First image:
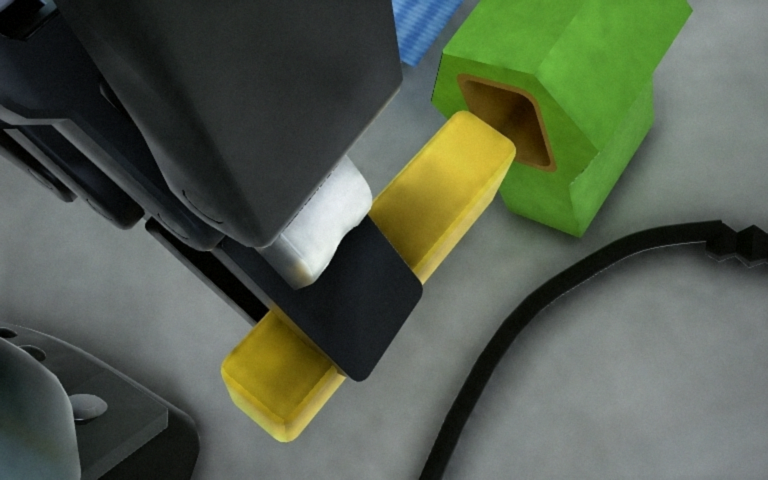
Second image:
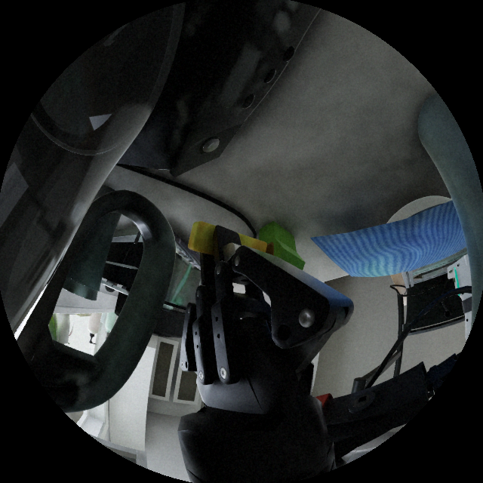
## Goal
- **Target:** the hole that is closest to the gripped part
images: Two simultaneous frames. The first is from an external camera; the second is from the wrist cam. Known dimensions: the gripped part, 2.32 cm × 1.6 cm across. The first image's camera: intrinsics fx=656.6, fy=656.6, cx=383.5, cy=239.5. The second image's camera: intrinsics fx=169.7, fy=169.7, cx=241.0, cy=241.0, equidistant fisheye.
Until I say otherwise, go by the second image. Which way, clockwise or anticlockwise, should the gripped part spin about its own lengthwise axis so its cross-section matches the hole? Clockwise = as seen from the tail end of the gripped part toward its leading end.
Anticlockwise
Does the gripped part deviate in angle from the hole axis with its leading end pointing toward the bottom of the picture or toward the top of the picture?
Up
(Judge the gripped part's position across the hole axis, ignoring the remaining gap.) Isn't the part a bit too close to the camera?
Yes
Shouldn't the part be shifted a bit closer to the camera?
No
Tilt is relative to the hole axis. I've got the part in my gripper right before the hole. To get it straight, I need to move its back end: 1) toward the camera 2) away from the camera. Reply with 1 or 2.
2
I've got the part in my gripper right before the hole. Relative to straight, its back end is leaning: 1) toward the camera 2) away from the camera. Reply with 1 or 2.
1
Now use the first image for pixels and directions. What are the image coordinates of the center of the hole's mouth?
(507, 124)
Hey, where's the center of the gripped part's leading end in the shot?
(480, 151)
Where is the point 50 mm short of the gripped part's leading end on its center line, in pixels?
(338, 313)
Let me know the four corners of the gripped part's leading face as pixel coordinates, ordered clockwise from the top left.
(464, 102), (522, 142), (494, 195), (444, 160)
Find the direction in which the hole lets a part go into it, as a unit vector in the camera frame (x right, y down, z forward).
[0.57, -0.79, 0.24]
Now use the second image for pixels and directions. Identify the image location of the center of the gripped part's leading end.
(261, 253)
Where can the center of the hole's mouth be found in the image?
(266, 256)
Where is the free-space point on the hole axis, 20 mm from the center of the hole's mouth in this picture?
(252, 248)
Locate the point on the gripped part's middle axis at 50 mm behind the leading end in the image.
(218, 242)
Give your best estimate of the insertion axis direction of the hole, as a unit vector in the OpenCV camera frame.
[0.76, 0.41, 0.51]
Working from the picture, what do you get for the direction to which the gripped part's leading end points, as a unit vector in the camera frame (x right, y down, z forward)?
[0.78, 0.23, 0.59]
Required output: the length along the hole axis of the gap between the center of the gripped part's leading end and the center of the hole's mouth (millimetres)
9.3 mm
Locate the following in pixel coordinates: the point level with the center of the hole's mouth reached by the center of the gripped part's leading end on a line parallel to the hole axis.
(267, 256)
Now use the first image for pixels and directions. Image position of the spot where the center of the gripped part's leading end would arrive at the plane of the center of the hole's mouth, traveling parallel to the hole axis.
(502, 121)
